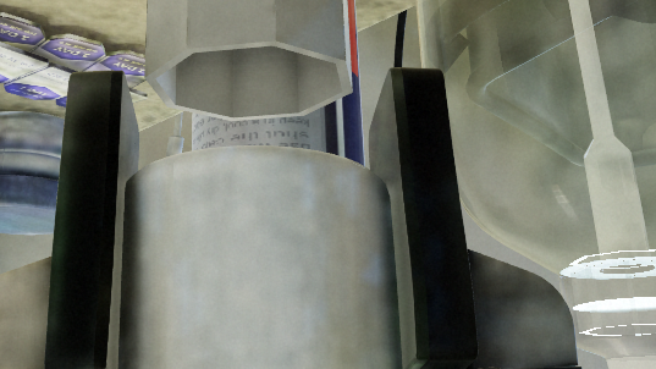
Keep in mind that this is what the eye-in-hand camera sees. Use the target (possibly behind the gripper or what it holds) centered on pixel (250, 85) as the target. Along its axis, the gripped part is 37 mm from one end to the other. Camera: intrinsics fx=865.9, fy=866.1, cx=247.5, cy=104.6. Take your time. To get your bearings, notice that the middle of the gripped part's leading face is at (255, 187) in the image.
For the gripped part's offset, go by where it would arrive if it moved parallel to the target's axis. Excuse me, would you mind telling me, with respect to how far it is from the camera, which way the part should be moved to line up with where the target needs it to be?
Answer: Farther from the camera
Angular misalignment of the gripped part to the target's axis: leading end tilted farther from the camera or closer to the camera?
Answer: Farther
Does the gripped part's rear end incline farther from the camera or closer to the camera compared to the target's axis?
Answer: Closer
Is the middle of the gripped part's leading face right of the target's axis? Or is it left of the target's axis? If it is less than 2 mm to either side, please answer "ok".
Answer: ok
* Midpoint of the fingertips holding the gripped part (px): (253, 97)
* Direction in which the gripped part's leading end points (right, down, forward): [0.00, -0.91, 0.42]
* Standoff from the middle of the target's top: 15.7 mm
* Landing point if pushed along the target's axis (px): (253, 79)
